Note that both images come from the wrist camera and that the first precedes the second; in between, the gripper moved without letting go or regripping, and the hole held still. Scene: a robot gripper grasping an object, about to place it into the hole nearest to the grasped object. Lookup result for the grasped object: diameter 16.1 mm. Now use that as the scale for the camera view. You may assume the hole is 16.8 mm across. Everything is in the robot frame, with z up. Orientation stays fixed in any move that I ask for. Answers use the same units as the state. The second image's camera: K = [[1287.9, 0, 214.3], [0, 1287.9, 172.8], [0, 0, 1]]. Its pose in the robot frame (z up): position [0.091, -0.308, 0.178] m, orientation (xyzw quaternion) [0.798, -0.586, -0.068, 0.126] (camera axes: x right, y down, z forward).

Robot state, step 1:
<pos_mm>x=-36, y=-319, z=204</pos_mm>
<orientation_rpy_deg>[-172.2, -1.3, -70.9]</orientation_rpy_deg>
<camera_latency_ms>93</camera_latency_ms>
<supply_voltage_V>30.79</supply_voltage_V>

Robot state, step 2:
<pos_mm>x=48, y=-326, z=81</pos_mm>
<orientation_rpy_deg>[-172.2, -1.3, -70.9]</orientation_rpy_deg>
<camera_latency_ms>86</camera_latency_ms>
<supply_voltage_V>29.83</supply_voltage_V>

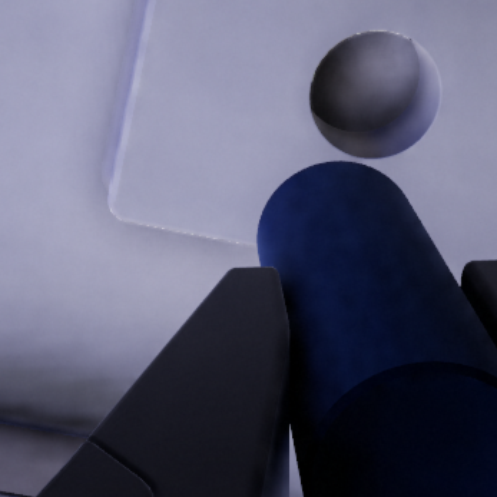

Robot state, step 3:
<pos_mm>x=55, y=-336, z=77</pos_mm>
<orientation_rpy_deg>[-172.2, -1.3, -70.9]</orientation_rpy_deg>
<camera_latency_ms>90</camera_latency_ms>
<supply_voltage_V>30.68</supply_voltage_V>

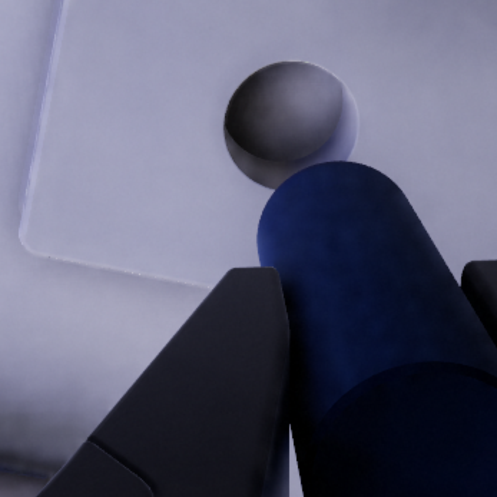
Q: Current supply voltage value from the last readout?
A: 30.68 V

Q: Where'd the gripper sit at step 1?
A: x=-36, y=-319, z=204

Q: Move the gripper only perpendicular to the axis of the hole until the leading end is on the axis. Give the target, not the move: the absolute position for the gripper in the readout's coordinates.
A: x=57, y=-334, z=77
